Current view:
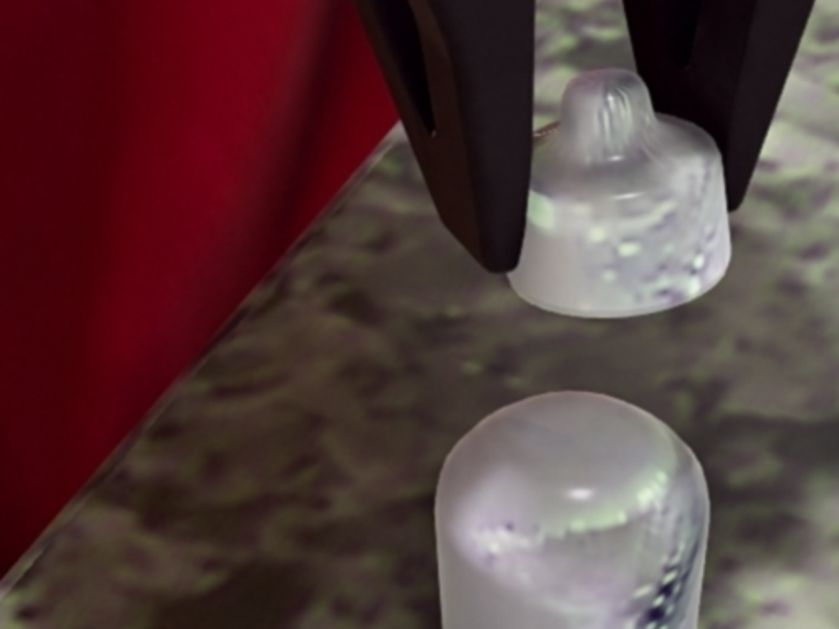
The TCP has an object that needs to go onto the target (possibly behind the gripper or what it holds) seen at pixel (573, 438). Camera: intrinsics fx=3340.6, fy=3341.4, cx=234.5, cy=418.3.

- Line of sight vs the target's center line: 48°
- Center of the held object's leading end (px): (618, 270)
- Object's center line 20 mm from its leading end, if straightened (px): (623, 110)

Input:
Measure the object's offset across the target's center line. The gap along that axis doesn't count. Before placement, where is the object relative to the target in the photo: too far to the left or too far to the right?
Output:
It's too far to the right.

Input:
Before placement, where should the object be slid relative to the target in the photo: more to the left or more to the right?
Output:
It should be slid more to the left.
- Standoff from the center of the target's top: 23.2 mm
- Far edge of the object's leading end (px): (621, 220)
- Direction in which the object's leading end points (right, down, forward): [0.12, 0.87, 0.48]
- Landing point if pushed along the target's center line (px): (612, 439)

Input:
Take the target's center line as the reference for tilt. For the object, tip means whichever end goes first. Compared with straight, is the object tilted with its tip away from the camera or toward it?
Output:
It's tilted with its tip toward the camera.

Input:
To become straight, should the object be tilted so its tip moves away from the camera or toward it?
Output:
It should be tilted so its tip moves away from the camera.
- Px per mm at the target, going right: 9.4
